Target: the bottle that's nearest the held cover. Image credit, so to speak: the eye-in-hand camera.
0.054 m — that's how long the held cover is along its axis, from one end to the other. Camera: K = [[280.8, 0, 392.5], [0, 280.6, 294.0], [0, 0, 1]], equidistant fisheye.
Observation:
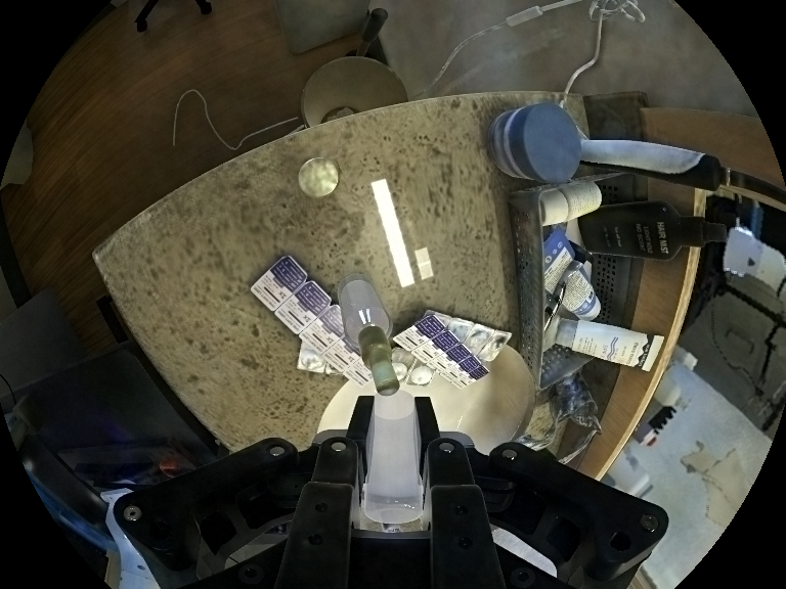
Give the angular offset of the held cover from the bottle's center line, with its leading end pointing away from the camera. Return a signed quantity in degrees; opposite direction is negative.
3

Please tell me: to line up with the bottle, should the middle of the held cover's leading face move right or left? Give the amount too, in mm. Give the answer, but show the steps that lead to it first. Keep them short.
Leading end at (392, 405), bottle at (388, 388)
Gap along the axis ≈ 13.3 mm
Pushed straight on, it lands at (386, 386)
Its miss has a component of 1.4 px left
Scale that way ≈ 2.01 px/mm
Offset = 1.4 / 2.01 = 0.7 mm
Answer: right, 0.7 mm

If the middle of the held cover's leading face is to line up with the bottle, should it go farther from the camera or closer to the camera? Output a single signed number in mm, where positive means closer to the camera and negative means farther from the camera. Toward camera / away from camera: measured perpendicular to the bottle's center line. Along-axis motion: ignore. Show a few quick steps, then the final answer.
Leading end at (392, 405), bottle at (388, 388)
Gap along the axis ≈ 13.3 mm
Pushed straight on, it lands at (386, 386)
Its miss has a component of 2.9 px closer to the camera
Scale that way ≈ 1.41 px/mm
Offset = 2.9 / 1.41 = 2.1 mm
Answer: -2.1

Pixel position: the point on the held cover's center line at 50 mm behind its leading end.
(393, 504)

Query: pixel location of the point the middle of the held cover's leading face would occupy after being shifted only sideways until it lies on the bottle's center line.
(395, 407)
